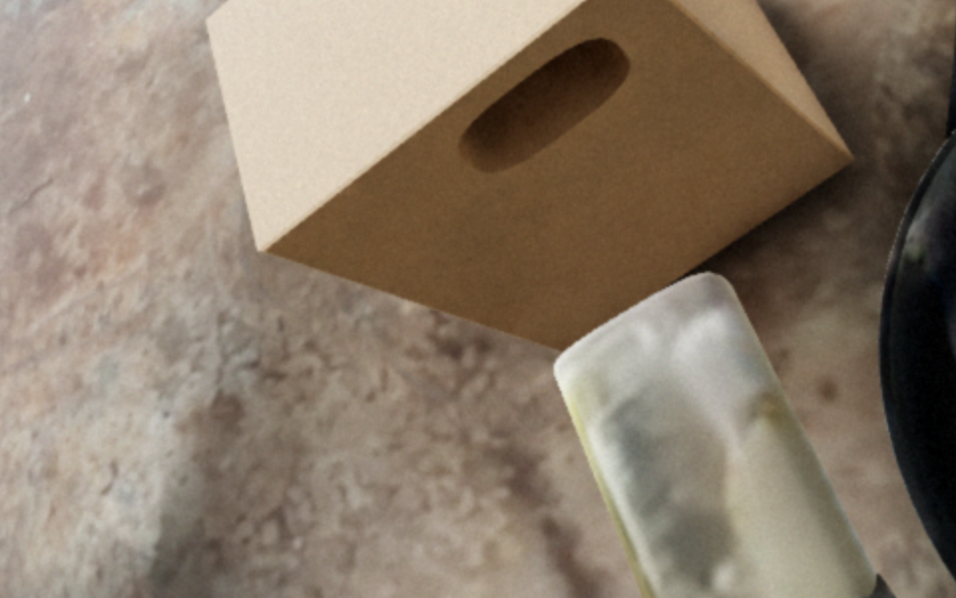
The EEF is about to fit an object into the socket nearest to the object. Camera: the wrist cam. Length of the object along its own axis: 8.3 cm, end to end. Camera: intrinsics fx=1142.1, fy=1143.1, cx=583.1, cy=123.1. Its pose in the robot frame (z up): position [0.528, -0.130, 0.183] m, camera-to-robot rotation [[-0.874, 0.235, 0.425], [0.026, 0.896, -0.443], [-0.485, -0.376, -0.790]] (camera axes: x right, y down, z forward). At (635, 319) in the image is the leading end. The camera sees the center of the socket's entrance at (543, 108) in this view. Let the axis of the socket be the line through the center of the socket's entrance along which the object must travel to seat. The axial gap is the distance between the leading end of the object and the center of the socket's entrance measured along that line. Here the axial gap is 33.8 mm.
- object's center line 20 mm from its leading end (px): (707, 475)
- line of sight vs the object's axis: 69 degrees
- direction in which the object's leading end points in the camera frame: [-0.37, -0.78, 0.51]
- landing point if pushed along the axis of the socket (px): (544, 110)
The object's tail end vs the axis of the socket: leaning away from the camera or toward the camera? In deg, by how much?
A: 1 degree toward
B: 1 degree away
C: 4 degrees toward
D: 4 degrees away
D
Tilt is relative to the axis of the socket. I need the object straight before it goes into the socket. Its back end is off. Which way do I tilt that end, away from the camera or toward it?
Toward the camera.
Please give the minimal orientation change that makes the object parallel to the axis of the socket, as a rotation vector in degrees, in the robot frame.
[4, 1, 0]
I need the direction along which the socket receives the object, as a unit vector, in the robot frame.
[0.37, -0.93, 0.00]
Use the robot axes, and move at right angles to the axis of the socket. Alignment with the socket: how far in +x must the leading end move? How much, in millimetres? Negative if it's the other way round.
0
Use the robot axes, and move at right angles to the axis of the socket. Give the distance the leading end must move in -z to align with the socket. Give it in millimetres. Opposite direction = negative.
0
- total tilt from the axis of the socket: 4 degrees
